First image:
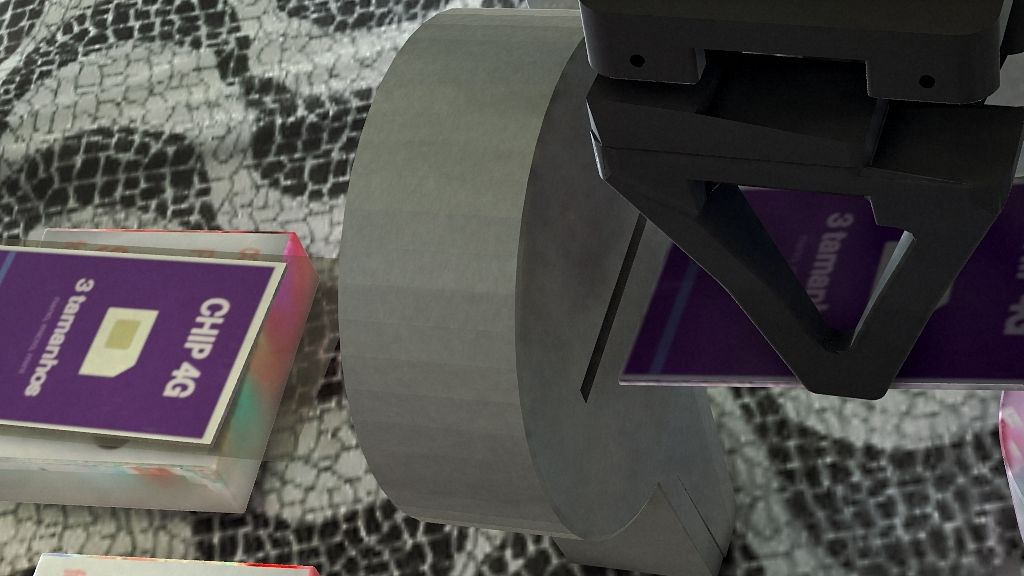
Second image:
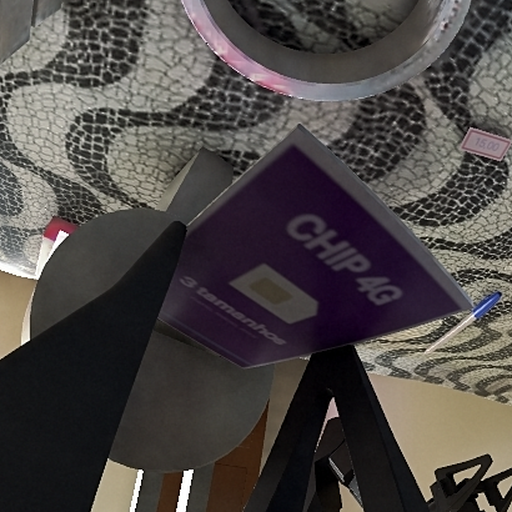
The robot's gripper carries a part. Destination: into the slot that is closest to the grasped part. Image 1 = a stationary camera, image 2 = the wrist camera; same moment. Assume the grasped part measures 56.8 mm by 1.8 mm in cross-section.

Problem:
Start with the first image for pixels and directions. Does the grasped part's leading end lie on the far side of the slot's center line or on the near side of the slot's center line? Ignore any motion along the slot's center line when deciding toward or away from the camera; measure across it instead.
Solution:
Near side
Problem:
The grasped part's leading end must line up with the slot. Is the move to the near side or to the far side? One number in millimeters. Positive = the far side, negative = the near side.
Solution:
2
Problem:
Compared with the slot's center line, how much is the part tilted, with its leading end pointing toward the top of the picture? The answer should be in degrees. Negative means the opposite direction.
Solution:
-4
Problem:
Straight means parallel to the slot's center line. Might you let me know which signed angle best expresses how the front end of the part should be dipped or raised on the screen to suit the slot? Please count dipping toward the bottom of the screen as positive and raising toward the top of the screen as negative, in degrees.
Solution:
-4°
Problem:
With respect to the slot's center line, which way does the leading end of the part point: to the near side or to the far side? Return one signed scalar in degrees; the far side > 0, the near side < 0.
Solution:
1
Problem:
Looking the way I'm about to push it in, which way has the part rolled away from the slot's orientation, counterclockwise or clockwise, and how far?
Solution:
Clockwise, 10°.
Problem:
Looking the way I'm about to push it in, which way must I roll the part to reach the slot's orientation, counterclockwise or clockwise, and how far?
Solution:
Counterclockwise, 10°.
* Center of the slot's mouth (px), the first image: (623, 277)
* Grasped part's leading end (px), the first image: (656, 282)
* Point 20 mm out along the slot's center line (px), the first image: (717, 283)
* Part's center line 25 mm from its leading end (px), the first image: (775, 281)
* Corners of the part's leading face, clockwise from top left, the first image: (690, 187), (692, 193), (619, 384), (617, 377)
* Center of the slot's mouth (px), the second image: (172, 332)
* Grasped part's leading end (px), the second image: (185, 332)
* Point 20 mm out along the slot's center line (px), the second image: (198, 319)
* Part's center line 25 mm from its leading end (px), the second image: (220, 318)
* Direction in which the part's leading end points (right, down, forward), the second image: [-0.54, 0.38, 0.75]
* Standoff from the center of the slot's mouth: 8 mm
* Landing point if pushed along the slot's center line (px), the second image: (175, 336)
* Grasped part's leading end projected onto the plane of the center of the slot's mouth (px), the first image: (619, 279)
